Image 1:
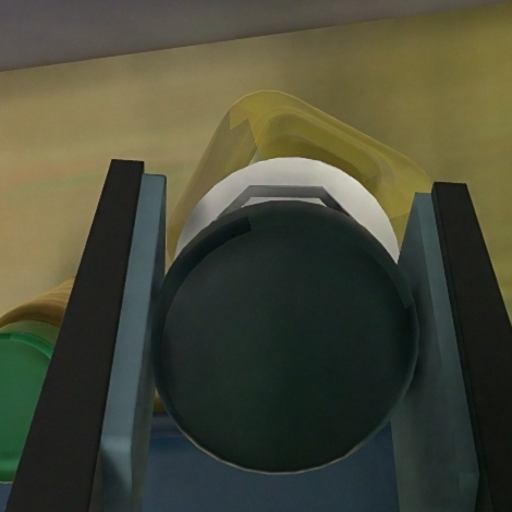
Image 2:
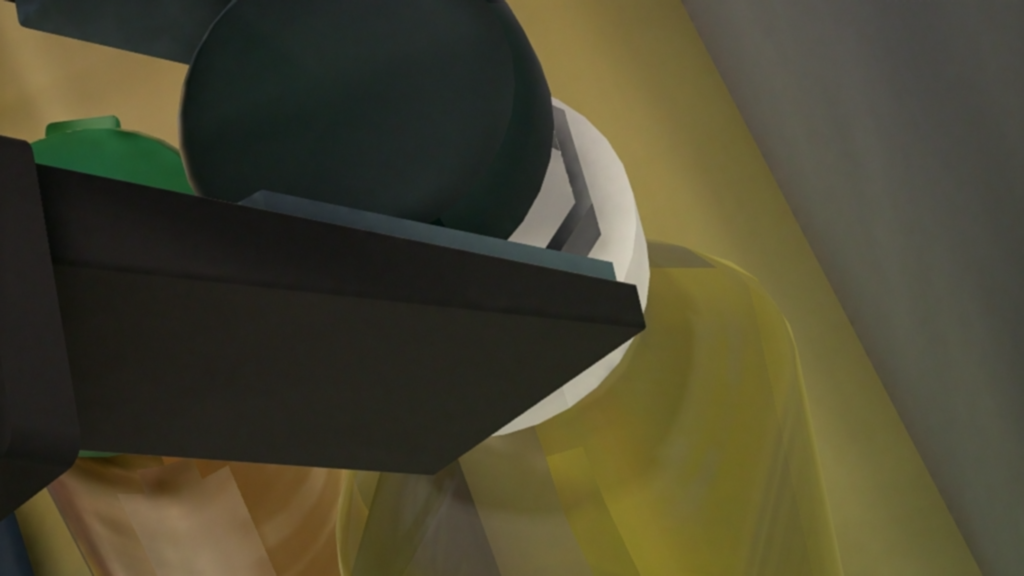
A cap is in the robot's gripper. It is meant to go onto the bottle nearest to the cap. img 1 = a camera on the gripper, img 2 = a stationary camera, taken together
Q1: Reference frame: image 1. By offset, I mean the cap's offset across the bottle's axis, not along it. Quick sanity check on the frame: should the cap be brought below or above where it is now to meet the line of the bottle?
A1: Above

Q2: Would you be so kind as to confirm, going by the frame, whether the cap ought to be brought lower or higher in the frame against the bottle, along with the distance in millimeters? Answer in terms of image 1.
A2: Higher, 4.2 mm

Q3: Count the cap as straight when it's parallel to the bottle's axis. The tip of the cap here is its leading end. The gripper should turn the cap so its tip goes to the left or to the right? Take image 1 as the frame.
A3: So the tip goes to the right.

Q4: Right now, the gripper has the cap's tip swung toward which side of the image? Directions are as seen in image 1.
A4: Left

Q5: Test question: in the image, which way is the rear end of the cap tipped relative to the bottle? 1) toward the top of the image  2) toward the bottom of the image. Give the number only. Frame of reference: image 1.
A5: 2

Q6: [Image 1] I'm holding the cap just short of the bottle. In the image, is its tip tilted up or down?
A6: Up

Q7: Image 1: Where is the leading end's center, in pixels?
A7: (281,326)

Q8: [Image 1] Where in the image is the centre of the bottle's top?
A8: (284,278)

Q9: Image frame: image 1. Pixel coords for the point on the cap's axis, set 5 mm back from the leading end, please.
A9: (283,337)

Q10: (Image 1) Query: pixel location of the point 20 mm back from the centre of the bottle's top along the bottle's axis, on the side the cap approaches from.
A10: (279,303)

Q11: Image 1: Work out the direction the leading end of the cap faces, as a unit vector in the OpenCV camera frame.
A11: [0.00, -0.03, 1.00]

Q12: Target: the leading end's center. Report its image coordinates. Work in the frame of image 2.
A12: (375,140)

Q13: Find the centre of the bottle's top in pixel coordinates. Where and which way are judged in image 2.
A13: (444,196)

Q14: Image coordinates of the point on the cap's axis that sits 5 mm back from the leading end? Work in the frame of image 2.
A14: (361,115)

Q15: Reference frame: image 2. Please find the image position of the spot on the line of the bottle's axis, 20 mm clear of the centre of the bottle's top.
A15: (403,75)

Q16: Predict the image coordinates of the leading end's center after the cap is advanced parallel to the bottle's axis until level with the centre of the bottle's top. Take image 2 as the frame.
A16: (399,208)

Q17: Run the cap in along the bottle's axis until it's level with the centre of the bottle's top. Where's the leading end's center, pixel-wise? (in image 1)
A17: (284,309)

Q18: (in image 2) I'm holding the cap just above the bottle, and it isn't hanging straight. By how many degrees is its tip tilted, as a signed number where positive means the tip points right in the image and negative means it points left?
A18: 5°

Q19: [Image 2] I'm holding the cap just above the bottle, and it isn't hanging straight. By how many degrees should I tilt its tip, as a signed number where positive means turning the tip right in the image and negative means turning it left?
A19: -5°

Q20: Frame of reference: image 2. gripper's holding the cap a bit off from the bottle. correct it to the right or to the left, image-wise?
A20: to the right

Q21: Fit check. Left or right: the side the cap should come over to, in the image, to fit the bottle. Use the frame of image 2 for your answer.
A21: Right
